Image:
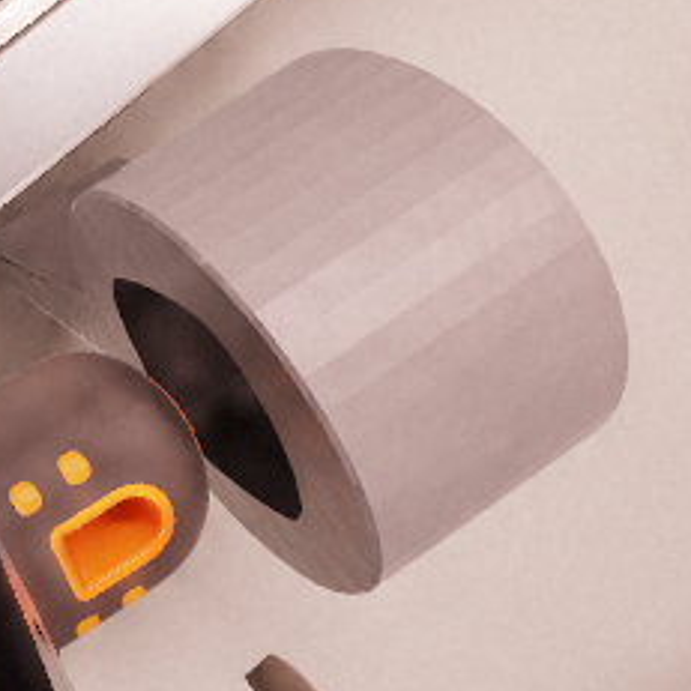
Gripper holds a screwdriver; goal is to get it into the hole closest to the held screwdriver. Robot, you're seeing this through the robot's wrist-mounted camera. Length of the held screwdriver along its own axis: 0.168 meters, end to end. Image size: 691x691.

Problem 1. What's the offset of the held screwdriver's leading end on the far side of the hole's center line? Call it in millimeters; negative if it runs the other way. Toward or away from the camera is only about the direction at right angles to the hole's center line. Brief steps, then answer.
Leading end at [173, 418], hole at [200, 394]
Gap along the axis ≈ 3.8 mm
Pushed straight in, it lands at [197, 402]
Its miss has a component of 6.6 px away from the camera
Scale that way ≈ 2.14 px/mm
Offset = 6.6 / 2.14 = 3.1 mm
Answer: +3.1
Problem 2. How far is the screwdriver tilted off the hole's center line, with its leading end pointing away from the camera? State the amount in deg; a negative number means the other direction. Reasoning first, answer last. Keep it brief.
If it were straight, the screwdriver would be seen about 76° from end-on
It's seen about 69° from end-on
Its back end leans 76 - 69 = 7° towards the camera, so its leading end points away from the camera
Answer: +7
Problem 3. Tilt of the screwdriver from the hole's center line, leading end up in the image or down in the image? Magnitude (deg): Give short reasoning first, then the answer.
Leading end at [173, 418]
20 mm back along its center line: [47, 499]
If it were straight, that would be at [47, 503]
The difference has a component of 3.0 px up in the image
At about 7.98 px/mm, that's 3.0 / 7.98 = 0.4 mm
Its back end leans asin(0.4 / 20) = 1° that way, so its leading end points down in the image
Answer: 1° down
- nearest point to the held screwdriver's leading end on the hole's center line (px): [175, 411]
